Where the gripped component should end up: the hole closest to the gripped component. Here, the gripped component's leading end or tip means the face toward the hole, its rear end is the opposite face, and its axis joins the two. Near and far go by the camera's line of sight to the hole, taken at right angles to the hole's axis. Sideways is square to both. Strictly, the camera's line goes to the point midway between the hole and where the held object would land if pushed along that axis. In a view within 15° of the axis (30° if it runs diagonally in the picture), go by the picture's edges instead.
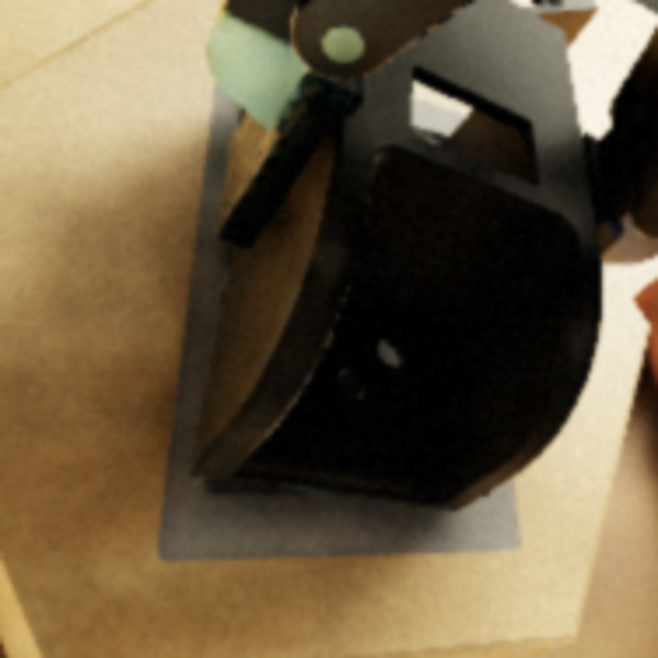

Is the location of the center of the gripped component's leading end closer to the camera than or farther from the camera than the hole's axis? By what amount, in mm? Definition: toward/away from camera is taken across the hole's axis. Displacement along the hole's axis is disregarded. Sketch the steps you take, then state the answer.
Leading end at [354, 275], hole at [358, 270]
Gap along the axis ≈ 3.2 mm
Pushed straight in, it lands at [347, 283]
Its miss has a component of 17.2 px closer to the camera
Scale that way ≈ 4.23 px/mm
Offset = 17.2 / 4.23 = 4.1 mm
Answer: 4.1 mm closer
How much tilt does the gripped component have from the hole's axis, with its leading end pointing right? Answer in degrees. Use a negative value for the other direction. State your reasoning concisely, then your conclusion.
Leading end at [354, 275]
30 mm back along its center line: [439, 186]
If it were straight, that would be at [428, 184]
The difference has a component of 10.1 px right
At about 6.27 px/mm, that's 10.1 / 6.27 = 1.6 mm
Its rear end leans asin(1.6 / 30) = 3° that way, so its leading end points left
Answer: -3
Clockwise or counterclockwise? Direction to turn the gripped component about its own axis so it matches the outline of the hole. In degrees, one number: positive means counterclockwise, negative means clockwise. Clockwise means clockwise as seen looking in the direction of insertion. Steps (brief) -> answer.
Across its leading end, its midline runs from [234, 238] to [456, 307]
Matched to the hole, that would run from [232, 248] to [455, 298]
So it's rolled about 5° clockwise
Answer: 5
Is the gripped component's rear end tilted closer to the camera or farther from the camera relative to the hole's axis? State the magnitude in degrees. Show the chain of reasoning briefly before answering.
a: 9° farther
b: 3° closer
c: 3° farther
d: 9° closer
If it were straight, the gripped component would be seen about 38° from end-on
It's seen about 41° from end-on
Its rear end leans 41 - 38 = 3° farther from the camera, so its leading end points closer to the camera
Answer: c
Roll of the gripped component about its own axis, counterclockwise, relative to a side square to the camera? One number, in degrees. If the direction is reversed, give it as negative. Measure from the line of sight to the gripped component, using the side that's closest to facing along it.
32
